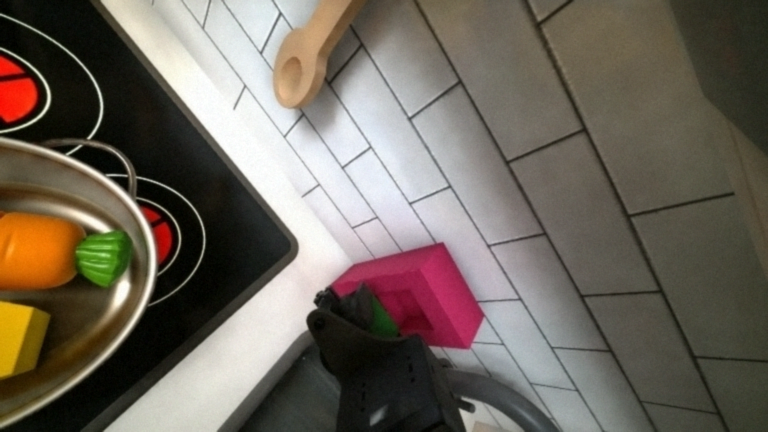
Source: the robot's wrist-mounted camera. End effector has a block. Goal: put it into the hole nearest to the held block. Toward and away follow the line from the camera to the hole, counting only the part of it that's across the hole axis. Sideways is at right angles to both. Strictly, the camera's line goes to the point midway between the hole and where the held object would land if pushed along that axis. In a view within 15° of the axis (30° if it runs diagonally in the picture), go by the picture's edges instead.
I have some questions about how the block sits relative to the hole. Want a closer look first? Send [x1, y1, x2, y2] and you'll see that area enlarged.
[300, 190, 490, 380]
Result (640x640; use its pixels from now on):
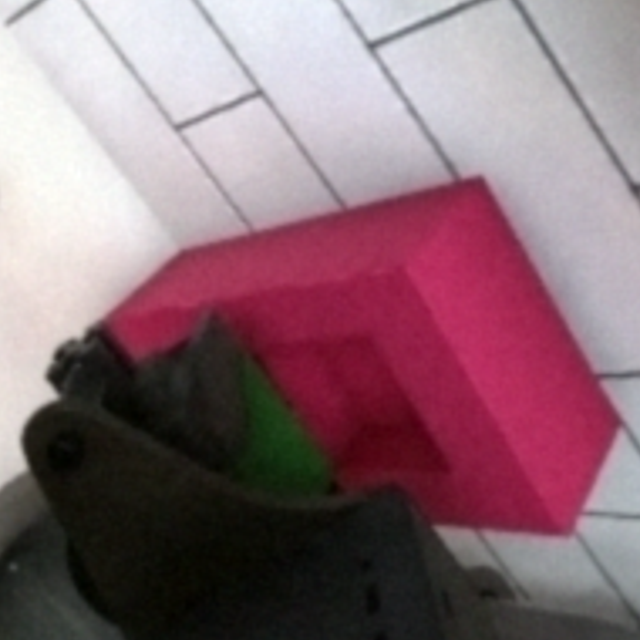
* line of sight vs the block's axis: 52°
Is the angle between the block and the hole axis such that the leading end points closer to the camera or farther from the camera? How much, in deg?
11° farther
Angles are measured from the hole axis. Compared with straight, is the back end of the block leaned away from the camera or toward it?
Toward the camera
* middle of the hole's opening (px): [348, 405]
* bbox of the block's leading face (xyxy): [116, 341, 336, 499]
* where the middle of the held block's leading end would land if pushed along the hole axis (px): [282, 358]
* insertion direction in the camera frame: [0.57, -0.45, 0.69]
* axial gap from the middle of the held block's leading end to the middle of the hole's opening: 22.8 mm
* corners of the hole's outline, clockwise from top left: [253, 345], [369, 332], [454, 472], [330, 468]
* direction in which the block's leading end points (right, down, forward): [0.34, -0.44, 0.83]
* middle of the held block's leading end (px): [223, 425]
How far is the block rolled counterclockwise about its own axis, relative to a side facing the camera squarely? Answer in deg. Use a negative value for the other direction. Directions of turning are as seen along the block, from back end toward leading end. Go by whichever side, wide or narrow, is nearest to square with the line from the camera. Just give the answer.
-32
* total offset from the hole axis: 19.0 mm
